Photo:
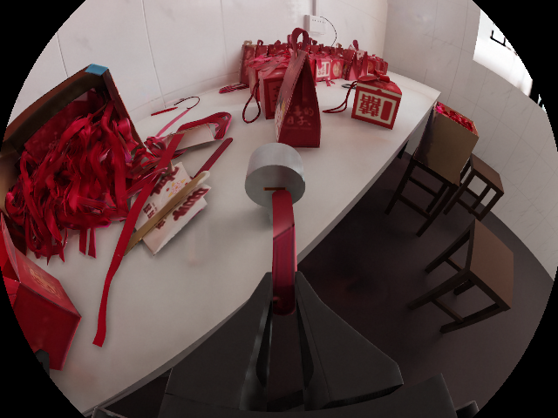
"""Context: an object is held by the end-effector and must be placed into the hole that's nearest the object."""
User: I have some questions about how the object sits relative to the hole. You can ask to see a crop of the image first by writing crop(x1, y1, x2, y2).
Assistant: crop(240, 170, 340, 270)
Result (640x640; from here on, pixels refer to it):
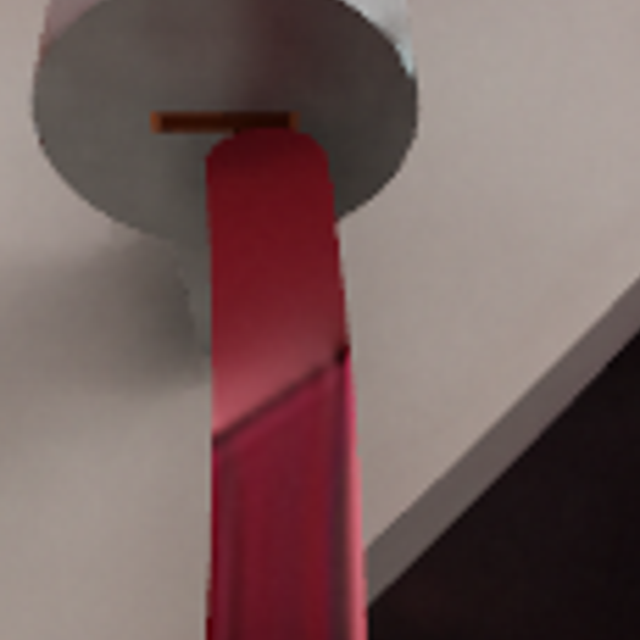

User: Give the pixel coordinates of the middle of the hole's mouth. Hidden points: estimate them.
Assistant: (224, 122)

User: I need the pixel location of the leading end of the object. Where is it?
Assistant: (268, 131)

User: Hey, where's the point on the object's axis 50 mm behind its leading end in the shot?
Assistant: (272, 479)

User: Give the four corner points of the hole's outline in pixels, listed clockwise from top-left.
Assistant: (157, 113), (291, 112), (290, 130), (158, 131)

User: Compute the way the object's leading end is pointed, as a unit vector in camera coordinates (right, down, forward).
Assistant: [0.00, -0.77, 0.64]

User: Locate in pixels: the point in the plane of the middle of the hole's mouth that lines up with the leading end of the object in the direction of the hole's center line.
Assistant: (267, 119)

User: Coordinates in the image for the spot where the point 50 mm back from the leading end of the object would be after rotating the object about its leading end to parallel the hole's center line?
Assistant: (269, 477)

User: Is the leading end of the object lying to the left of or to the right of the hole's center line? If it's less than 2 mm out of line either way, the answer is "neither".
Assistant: right

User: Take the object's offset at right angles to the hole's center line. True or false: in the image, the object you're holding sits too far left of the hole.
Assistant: False

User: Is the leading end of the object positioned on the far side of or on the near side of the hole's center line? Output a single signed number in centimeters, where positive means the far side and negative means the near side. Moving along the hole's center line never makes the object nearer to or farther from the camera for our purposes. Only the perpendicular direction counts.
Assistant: -0.05

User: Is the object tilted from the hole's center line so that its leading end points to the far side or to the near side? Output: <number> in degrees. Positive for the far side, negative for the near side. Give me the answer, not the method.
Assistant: -1

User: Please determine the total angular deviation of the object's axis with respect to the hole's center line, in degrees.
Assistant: 1 degree
